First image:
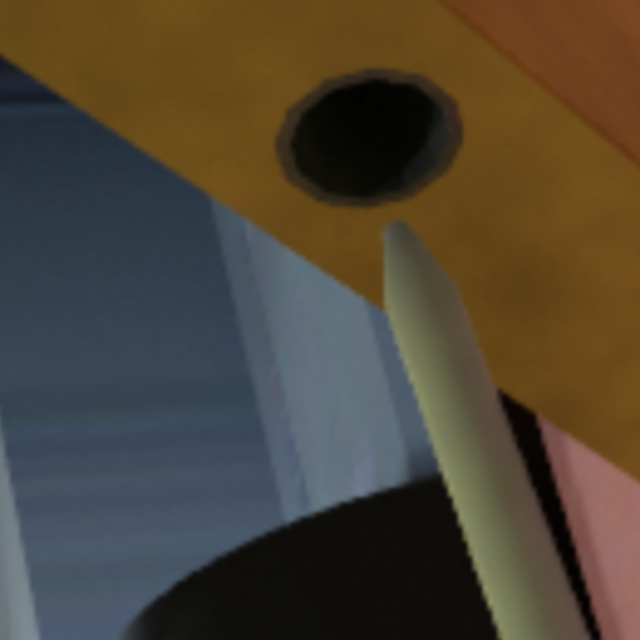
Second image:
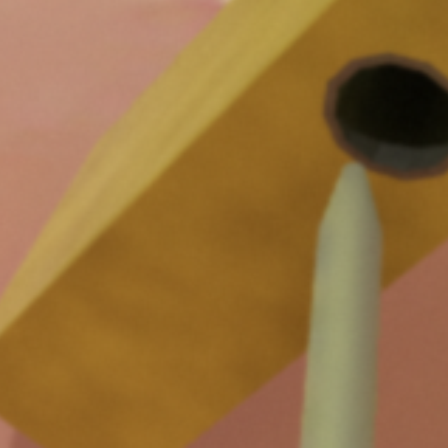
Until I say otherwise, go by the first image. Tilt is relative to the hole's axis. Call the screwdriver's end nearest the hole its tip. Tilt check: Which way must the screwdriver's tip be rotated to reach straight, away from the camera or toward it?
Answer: The tip must be rotated 13° toward the camera.
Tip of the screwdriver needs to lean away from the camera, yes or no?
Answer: No
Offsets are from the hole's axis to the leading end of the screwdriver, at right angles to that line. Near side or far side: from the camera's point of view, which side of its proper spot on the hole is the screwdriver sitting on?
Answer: Far side
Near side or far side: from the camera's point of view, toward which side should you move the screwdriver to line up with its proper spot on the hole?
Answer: Near side
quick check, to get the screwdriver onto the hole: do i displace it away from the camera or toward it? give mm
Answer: toward the camera, 1.8 mm
